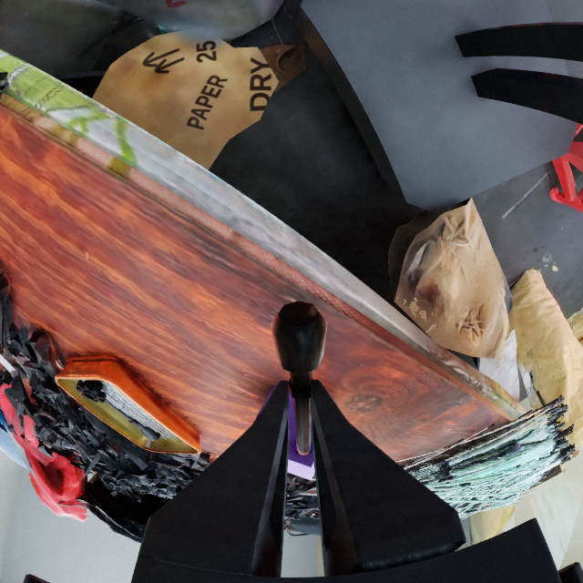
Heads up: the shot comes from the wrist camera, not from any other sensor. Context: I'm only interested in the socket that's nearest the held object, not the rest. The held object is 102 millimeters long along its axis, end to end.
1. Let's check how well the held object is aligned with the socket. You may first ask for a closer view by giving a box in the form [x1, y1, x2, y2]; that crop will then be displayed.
[240, 390, 340, 490]
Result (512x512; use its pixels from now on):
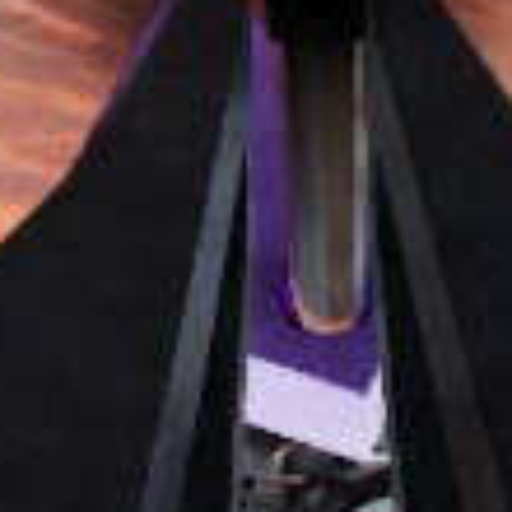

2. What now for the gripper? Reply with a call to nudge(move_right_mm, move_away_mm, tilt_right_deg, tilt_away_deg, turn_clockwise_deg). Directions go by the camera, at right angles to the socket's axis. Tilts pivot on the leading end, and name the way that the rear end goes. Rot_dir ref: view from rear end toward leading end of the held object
nudge(-0.1, 2.9, -1, -4, 0)

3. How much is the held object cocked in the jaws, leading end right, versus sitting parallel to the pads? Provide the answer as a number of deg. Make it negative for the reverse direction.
1

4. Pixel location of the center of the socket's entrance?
[326, 292]

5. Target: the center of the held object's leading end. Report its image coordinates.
[328, 305]

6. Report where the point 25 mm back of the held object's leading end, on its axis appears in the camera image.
[325, 210]

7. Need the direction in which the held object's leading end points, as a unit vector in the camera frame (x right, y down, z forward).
[0.05, 0.81, 0.58]

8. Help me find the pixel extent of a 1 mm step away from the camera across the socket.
7.9

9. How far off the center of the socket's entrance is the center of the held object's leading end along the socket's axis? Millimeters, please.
3 mm

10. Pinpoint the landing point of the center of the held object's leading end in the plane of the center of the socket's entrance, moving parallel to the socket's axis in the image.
[329, 315]
